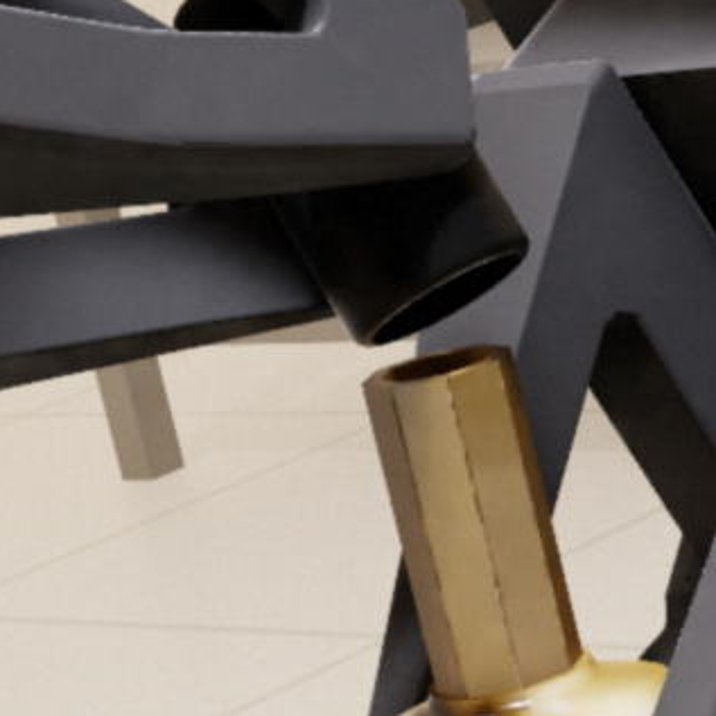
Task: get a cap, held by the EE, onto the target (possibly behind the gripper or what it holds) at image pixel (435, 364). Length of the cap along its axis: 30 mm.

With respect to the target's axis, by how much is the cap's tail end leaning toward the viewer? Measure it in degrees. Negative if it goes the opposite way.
-21
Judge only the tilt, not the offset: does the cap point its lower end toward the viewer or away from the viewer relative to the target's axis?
toward
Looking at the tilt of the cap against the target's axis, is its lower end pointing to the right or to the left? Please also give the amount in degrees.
right, 17°
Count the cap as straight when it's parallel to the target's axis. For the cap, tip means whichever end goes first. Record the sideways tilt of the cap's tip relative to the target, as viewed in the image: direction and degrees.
Right, 17°
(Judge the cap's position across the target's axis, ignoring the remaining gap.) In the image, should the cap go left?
Yes
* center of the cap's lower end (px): [446, 299]
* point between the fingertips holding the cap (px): [411, 161]
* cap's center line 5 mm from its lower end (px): [414, 244]
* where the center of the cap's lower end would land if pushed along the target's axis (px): [460, 358]
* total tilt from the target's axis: 27°
